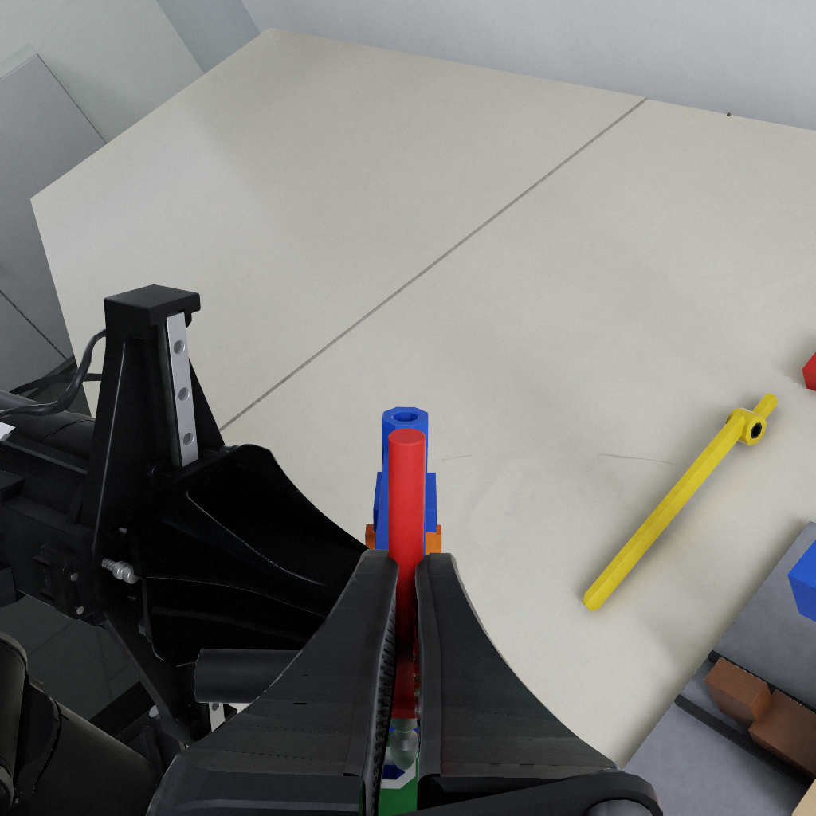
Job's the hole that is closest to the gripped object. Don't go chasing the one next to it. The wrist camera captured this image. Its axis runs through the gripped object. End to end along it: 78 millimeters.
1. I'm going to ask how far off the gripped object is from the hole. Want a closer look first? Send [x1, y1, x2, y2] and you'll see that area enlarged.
[330, 656, 490, 816]
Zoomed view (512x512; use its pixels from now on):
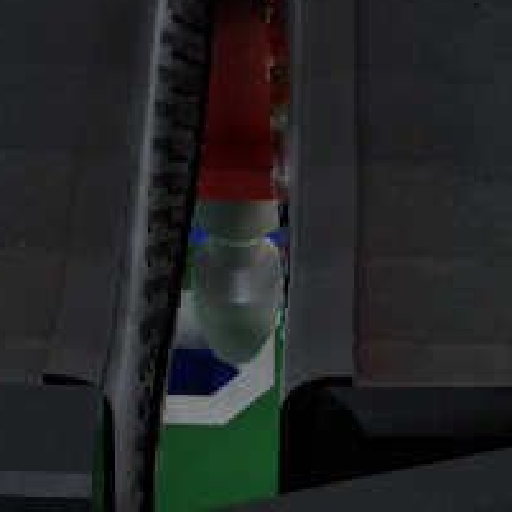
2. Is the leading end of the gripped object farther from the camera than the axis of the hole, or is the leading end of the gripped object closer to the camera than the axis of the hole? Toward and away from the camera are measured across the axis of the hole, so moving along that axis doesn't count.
Closer
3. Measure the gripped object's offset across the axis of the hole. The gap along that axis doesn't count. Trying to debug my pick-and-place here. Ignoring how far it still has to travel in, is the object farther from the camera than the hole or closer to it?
Closer
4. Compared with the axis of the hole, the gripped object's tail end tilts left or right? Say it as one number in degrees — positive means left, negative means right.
0
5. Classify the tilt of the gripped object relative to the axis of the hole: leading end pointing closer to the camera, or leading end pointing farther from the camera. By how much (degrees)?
0°
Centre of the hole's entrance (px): (191, 356)
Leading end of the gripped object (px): (236, 347)
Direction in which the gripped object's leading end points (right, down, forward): [-0.01, 0.90, 0.43]
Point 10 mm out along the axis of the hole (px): (192, 245)
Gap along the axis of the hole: 2.7 mm
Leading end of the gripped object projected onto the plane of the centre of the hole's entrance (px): (235, 377)
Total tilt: 1°
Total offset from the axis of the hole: 3.4 mm
